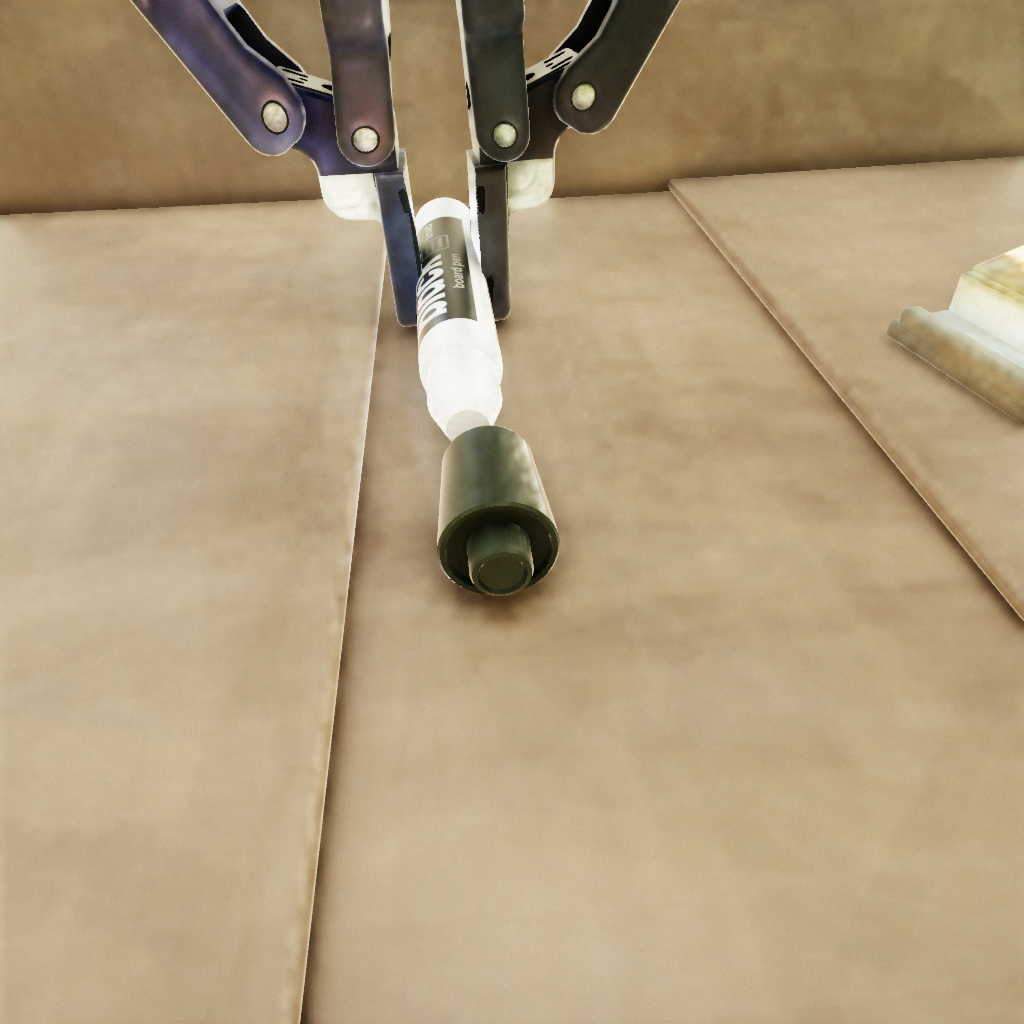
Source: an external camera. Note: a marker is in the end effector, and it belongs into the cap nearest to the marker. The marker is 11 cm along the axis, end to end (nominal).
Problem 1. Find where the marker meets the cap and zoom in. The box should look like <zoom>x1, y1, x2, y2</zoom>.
<zoom>350, 270, 650, 570</zoom>
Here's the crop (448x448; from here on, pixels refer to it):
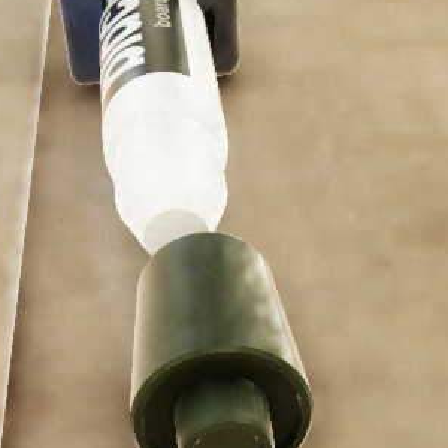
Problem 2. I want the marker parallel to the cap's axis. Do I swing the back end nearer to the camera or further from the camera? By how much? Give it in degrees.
0.4° nearer
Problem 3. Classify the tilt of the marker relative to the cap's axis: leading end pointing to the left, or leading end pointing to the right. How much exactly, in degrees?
0.3° right
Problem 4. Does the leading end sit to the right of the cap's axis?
no
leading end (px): (176, 237)
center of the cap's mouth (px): (205, 288)
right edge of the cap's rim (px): (269, 280)
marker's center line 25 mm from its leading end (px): (165, 141)
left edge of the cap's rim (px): (140, 295)
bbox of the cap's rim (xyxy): [140, 233, 269, 339]
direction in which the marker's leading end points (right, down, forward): [0.11, 0.62, -0.78]
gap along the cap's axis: 11.5 mm
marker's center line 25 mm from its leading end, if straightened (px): (166, 139)
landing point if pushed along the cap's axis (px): (182, 291)
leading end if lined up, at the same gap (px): (198, 233)
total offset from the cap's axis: 2.7 mm
